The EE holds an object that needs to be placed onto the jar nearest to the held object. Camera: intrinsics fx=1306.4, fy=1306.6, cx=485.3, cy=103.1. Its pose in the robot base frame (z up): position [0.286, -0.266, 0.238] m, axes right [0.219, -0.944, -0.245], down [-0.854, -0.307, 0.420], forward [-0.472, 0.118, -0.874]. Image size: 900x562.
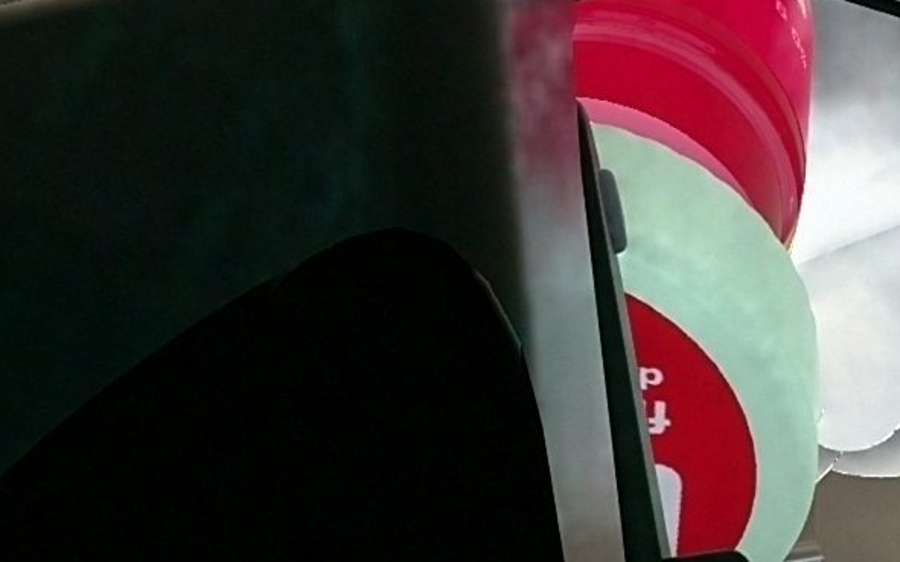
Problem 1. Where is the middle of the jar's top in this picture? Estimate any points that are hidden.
(574, 274)
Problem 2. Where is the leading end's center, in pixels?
(554, 342)
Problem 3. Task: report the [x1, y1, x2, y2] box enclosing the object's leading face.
[310, 112, 819, 538]
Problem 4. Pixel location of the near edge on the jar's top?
(632, 106)
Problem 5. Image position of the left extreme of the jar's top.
(389, 208)
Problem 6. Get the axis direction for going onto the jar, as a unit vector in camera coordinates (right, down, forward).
[0.25, -0.42, 0.87]
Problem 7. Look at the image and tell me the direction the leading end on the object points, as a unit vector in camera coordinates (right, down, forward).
[0.22, -0.43, 0.87]
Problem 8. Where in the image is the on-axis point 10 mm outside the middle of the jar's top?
(558, 321)
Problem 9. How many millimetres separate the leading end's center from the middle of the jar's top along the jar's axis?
17.4 mm
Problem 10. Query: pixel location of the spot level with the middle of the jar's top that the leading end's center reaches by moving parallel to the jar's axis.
(583, 258)
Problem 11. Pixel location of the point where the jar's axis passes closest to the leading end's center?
(544, 360)
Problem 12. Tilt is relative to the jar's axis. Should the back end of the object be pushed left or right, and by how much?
Left, 2°
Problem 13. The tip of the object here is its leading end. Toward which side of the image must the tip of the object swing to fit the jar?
Right
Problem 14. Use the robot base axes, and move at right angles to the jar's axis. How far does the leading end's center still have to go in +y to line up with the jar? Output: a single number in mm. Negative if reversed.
0.4
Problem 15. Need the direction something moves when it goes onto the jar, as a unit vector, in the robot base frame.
[0.00, 0.00, -1.00]
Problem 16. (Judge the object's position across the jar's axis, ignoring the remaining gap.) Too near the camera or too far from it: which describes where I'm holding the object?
Too near the camera.
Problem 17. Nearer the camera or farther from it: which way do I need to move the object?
Farther from it.
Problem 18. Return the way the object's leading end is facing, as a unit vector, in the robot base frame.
[0.01, 0.03, -1.00]
